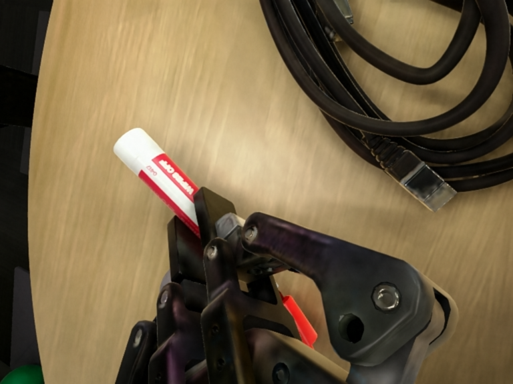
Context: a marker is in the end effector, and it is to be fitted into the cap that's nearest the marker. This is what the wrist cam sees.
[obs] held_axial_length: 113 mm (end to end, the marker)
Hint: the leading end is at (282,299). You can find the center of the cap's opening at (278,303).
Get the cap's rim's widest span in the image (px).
27

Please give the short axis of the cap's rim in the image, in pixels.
6

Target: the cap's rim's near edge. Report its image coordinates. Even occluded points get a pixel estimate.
(279,306)

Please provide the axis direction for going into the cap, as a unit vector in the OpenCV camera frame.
[0.51, 0.85, -0.14]

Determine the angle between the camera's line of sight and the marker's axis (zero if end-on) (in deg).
71

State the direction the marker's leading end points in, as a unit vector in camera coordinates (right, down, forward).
[0.70, 0.72, 0.03]

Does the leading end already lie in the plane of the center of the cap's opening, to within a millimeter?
yes

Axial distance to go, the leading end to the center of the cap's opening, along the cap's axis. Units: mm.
1 mm

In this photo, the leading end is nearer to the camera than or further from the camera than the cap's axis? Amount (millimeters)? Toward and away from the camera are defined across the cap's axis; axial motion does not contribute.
Hard to tell from this view: probably between 4 mm nearer and 7 mm further. A closer look or another angle would help.

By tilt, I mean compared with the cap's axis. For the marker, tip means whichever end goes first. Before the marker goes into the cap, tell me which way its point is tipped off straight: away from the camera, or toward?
Away

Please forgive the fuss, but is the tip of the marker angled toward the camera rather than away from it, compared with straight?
No

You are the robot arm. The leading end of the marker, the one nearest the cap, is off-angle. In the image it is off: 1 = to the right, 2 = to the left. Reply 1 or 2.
1
